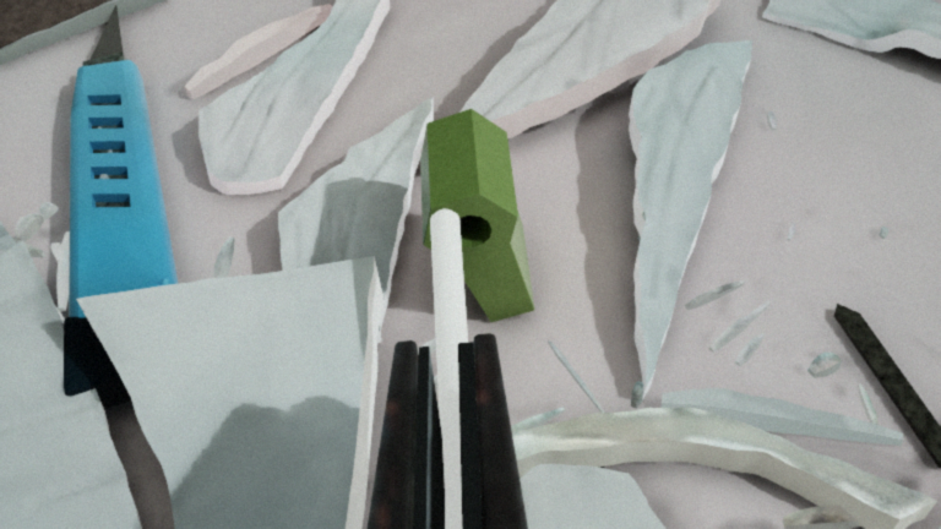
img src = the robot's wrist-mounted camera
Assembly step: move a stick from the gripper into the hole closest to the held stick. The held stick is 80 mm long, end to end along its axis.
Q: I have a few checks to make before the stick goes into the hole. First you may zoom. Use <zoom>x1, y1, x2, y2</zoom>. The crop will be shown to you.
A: <zoom>330, 90, 550, 310</zoom>
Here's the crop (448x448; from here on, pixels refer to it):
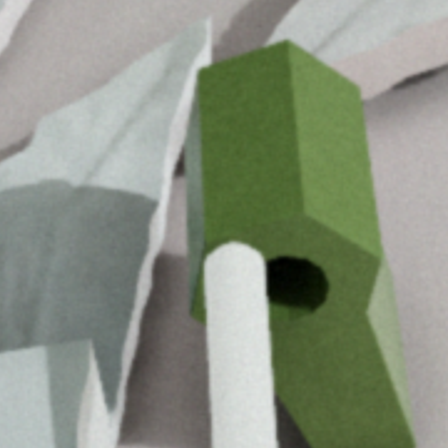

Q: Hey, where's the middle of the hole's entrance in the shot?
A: [285, 288]

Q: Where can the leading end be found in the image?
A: [233, 252]

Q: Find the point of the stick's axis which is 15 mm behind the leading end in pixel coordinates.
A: [239, 361]

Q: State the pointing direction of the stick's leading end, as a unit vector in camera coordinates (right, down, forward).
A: [-0.06, -0.84, 0.53]

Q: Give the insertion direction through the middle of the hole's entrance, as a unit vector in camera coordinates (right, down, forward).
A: [-0.06, -0.70, 0.71]

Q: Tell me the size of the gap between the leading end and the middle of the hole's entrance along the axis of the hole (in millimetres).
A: 5.7

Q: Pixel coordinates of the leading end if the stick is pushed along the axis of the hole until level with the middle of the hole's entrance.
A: [231, 220]

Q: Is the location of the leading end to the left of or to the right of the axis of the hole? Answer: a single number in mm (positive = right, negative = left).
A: -5.9

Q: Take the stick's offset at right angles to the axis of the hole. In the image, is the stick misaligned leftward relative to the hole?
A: Yes

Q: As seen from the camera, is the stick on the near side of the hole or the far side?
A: near

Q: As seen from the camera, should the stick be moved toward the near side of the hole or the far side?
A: far

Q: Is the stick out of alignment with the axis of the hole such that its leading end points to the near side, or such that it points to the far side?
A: Near side

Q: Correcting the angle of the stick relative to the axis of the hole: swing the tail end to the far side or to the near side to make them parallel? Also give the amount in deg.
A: 13° to the near side

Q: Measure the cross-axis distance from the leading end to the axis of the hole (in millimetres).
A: 13.0
